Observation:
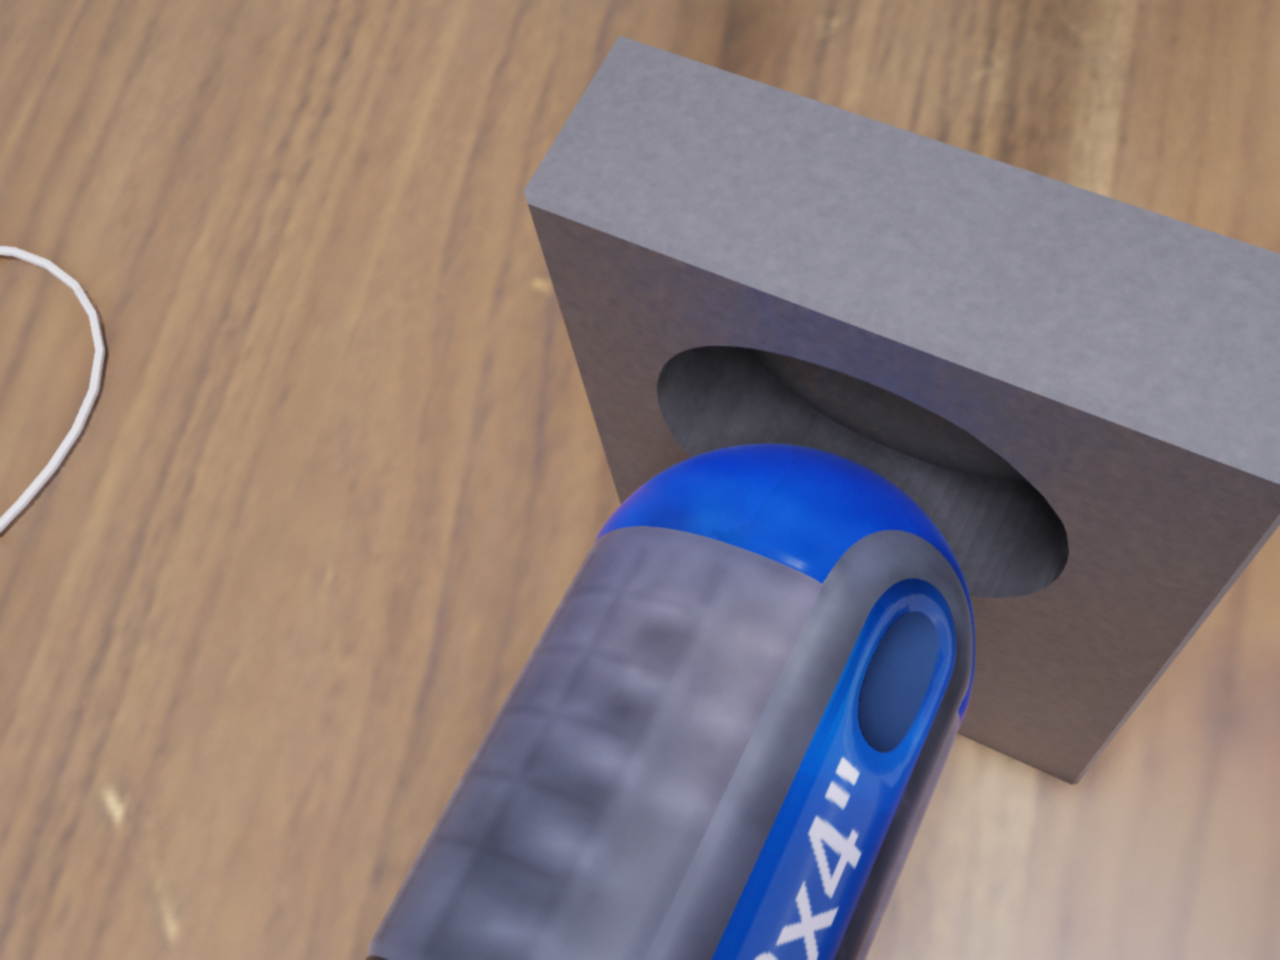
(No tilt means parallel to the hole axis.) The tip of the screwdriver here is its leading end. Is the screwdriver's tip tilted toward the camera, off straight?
No.

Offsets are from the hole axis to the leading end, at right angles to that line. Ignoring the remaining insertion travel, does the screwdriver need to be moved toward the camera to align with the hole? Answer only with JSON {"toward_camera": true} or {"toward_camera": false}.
{"toward_camera": true}
